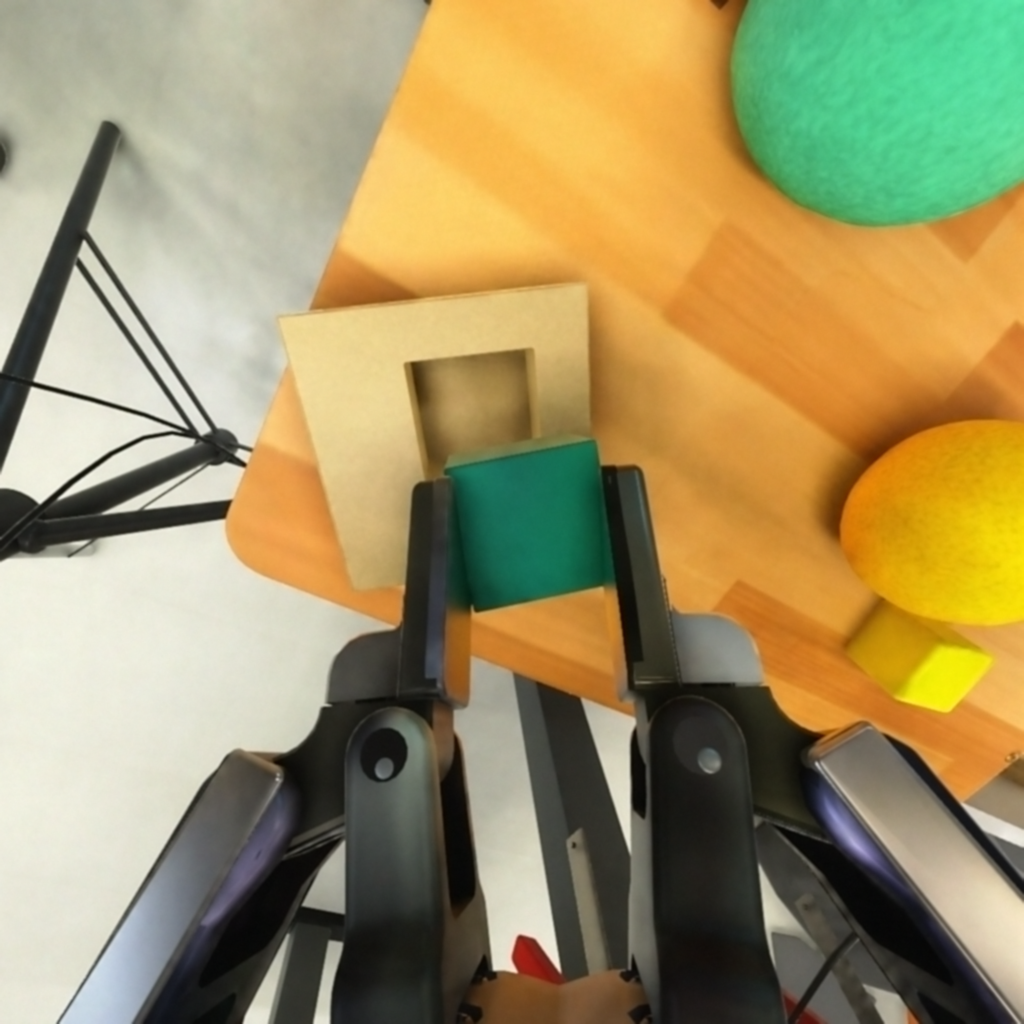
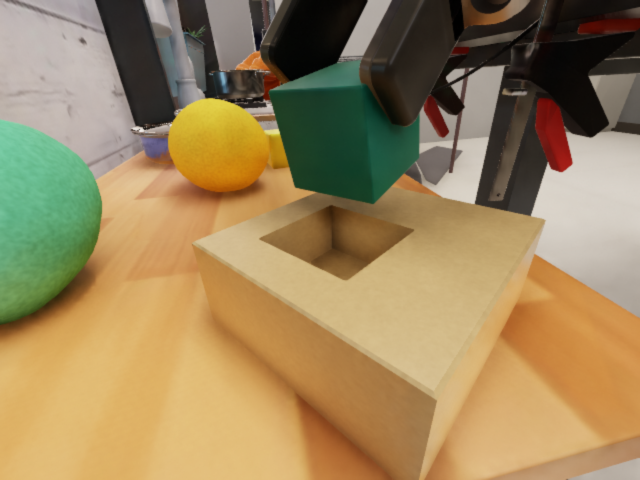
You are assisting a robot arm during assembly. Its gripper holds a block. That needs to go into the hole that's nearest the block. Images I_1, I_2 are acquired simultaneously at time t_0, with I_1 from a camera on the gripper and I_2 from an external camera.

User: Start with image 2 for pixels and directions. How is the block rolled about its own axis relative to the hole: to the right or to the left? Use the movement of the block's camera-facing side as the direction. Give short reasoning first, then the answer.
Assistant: Across its leading end, its midline runs from (321, 168) to (399, 179)
Matched to the hole, that would run from (323, 167) to (397, 181)
So it's rolled about 4° to the right
=> Right
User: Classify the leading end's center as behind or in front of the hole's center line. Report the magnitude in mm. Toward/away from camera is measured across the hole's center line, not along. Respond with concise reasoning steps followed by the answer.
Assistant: Image 2: leading end at (356, 173), hole at (336, 234)
Image 1: leading end at (518, 501), hole at (477, 419)
Let g be the gap along the axis, d the offset away from image 2's camera, and s the offset to the right in image 2
s ≈ 5.9 mm
In image 2 it looks 19.3 mm out along the axis: 0.89 g + 0.46 d - 0.02 s = 19.3
In image 1 it looks 21.6 mm out along the axis: 0.24 g + 0.8 d + 0.55 s = 21.6
Solving: g = 11.8 mm, d = 19.4 mm
=> Behind, 19.4 mm
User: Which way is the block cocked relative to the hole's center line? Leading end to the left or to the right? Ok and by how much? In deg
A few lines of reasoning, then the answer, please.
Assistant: Leading end at (356, 173)
20 mm back along its center line: (348, 108)
If it were straight, that would be at (357, 105)
The difference has a component of 9.9 px to the left
At about 3.55 px/mm, that's 9.9 / 3.55 = 2.8 mm
Its back end leans asin(2.8 / 20) = 8° that way, so its leading end points to the right
=> Right, 8°
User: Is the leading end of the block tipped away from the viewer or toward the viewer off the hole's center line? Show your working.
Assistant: If it were straight, the block would be seen about 74° from end-on
It's seen about 64° from end-on
Its back end leans 74 - 64 = 10° toward the viewer, so its leading end points away from the viewer
=> Away
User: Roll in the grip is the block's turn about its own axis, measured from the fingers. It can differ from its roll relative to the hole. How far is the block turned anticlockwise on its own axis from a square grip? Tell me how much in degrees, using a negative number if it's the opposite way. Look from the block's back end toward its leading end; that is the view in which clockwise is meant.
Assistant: 5
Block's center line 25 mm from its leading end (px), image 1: (531, 524)
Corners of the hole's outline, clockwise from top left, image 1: (402, 362), (534, 347), (543, 469), (425, 485)
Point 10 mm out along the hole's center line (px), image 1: (479, 429)
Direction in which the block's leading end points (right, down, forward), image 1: [-0.09, -0.20, 0.98]
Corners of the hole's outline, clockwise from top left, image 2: (257, 238), (331, 204), (415, 229), (346, 281)
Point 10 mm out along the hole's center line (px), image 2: (336, 201)
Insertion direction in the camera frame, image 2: [0.04, 0.88, 0.48]
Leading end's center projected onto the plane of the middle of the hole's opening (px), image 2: (356, 207)
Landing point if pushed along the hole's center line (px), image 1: (512, 484)
